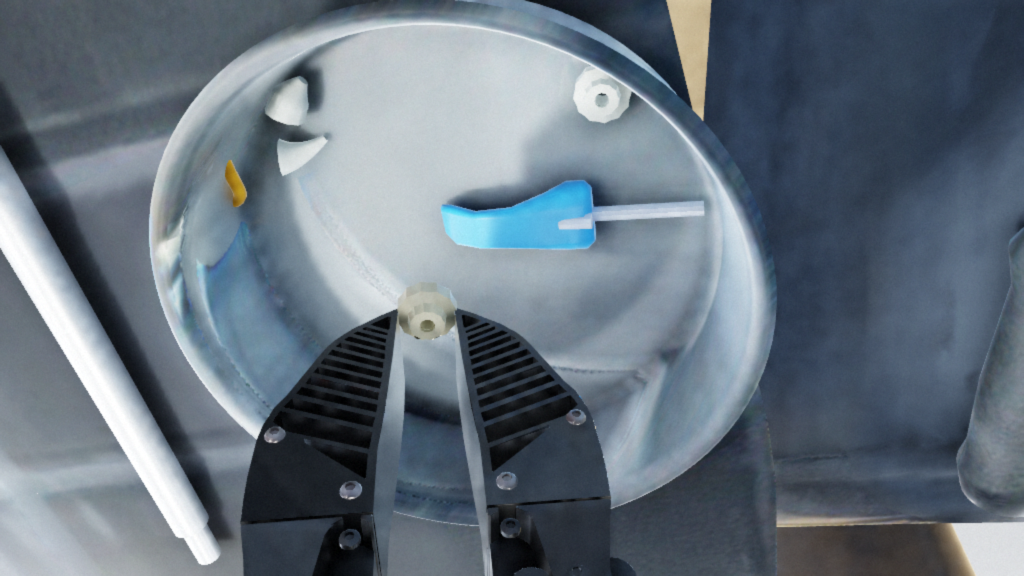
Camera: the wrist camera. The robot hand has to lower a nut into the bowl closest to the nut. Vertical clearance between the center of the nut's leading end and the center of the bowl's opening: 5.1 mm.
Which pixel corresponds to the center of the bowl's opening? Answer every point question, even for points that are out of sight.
[450, 319]
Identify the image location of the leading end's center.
[426, 304]
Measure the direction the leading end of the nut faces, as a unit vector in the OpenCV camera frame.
[-0.11, -0.56, 0.82]
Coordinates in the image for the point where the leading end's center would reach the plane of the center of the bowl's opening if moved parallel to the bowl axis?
[431, 292]
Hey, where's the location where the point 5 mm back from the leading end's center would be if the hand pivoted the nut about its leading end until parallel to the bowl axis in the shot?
[422, 315]
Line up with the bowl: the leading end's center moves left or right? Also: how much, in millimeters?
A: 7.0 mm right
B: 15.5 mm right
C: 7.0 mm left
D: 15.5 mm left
A
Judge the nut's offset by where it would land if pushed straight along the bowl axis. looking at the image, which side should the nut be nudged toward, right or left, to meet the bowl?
right
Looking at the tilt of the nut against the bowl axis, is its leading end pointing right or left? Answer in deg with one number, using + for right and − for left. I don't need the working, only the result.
-13
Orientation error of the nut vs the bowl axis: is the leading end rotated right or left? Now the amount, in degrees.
13° left
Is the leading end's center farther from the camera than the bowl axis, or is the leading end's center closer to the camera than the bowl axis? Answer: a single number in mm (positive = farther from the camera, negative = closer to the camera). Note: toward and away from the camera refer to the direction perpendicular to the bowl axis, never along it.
-5.9
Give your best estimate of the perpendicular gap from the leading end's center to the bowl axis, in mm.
9.2
